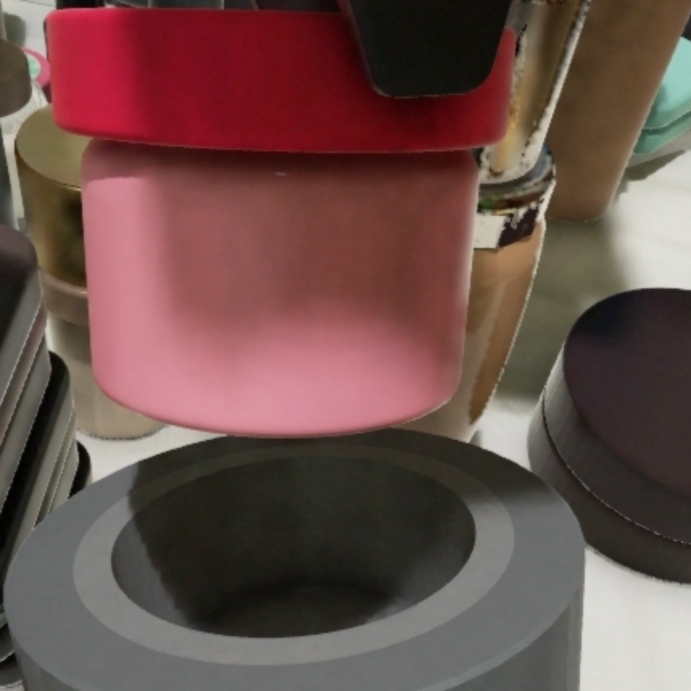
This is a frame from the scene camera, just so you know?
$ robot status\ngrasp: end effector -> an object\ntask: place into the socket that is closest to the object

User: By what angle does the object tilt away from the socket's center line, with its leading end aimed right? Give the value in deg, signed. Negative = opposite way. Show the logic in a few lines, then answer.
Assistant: Leading end at (278, 374)
30 mm back along its center line: (281, 143)
If it were straight, that would be at (256, 144)
The difference has a component of 25.7 px right
At about 8.09 px/mm, that's 25.7 / 8.09 = 3.2 mm
Its rear end leans asin(3.2 / 30) = 6° that way, so its leading end points left
Answer: -6

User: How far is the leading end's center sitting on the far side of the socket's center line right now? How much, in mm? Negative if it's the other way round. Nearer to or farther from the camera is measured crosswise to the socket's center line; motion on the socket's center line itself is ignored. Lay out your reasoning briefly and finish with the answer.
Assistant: Leading end at (278, 374), socket at (293, 531)
Gap along the axis ≈ 24.8 mm
Pushed straight in, it lands at (293, 533)
Its miss has a component of 2.3 px closer to the camera
Scale that way ≈ 3.28 px/mm
Offset = 2.3 / 3.28 = 0.7 mm
Answer: -0.7

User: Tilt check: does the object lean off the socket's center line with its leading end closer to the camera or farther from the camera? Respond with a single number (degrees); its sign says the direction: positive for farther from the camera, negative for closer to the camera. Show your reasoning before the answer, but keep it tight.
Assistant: Leading end at (278, 374)
30 mm back along its center line: (281, 143)
If it were straight, that would be at (256, 144)
The difference has a component of 0.4 px farther from the camera
At about 0.85 px/mm, that's 0.4 / 0.85 = 0.5 mm
Its rear end leans asin(0.5 / 30) = 1° that way, so its leading end points closer to the camera
Answer: -1
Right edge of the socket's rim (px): (471, 514)
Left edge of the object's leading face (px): (95, 372)
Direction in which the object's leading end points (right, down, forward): [-0.03, 0.92, 0.38]
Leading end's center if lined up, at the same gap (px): (278, 372)
